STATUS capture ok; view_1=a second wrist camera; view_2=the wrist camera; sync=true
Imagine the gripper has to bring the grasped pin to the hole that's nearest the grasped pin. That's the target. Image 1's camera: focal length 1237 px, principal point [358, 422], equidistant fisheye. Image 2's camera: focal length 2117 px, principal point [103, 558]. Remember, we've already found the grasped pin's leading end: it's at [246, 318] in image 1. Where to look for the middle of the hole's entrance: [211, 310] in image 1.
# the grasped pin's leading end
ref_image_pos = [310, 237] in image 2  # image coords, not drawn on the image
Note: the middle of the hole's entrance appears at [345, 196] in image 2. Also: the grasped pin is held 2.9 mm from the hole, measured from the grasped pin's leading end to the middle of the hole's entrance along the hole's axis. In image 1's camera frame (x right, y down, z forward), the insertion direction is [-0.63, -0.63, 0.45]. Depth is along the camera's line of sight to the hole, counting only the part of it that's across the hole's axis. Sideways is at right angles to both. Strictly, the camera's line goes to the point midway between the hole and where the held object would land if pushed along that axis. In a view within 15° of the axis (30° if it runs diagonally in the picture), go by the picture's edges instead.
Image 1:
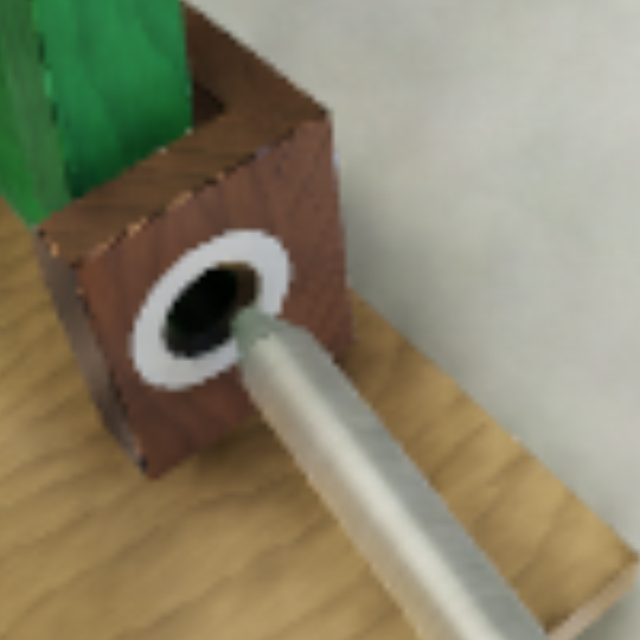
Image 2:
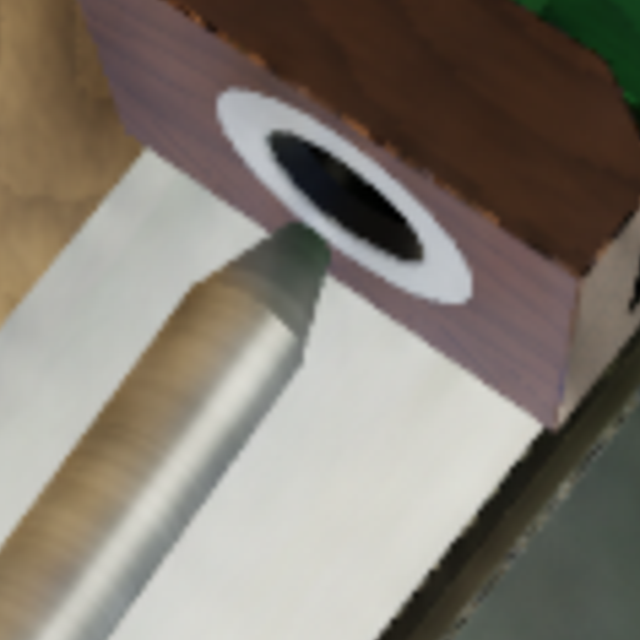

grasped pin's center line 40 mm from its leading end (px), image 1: [441, 580]
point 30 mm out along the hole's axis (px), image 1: [388, 488]
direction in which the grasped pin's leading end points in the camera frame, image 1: [-0.50, -0.64, 0.58]
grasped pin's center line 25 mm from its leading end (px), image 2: [98, 531]
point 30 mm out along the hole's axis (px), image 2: [56, 550]
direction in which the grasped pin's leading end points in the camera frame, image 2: [0.56, -0.79, 0.24]
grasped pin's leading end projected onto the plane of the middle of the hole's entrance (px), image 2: [337, 204]
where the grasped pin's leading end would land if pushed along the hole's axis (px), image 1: [231, 303]
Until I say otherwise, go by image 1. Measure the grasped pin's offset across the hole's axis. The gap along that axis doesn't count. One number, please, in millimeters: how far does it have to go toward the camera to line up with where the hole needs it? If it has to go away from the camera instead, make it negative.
+1.7 mm
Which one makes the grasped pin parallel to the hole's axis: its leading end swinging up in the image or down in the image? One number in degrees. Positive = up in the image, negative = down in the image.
-6.5
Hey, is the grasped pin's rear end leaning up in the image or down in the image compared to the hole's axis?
down
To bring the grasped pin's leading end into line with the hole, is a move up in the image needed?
no
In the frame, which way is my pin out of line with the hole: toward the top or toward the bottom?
top
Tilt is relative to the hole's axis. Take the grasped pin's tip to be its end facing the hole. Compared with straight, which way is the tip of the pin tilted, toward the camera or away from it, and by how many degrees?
Away from the camera, 8.8°
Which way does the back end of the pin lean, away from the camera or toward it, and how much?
Toward the camera, 8.8 degrees.
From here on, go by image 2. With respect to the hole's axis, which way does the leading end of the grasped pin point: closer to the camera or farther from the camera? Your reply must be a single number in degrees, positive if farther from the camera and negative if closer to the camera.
10.4
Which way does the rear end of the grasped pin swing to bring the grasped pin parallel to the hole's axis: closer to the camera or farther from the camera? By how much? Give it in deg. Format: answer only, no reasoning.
farther, 10.4°
